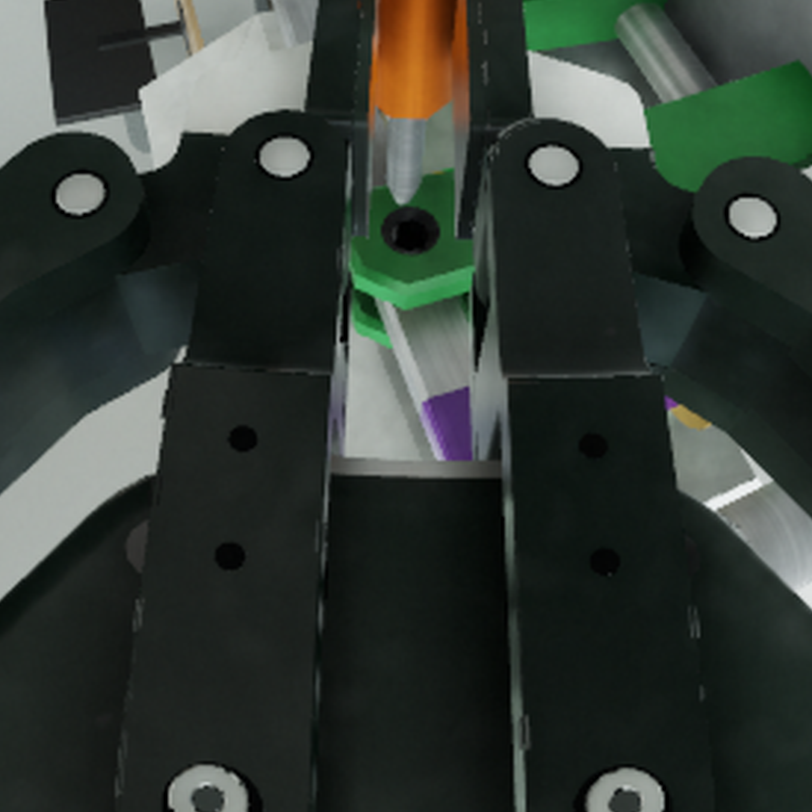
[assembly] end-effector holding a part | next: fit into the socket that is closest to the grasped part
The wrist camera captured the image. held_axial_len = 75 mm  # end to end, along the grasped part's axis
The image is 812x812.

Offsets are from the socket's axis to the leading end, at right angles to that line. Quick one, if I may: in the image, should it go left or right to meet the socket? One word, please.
right
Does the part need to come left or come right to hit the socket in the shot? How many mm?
Right, 1.8 mm
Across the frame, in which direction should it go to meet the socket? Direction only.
right
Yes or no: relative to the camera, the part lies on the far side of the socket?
Yes
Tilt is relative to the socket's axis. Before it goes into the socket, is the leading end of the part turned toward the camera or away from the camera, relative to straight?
away
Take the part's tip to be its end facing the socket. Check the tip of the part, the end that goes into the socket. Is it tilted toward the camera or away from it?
Away from it
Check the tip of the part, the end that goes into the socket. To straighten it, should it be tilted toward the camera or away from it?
Toward the camera
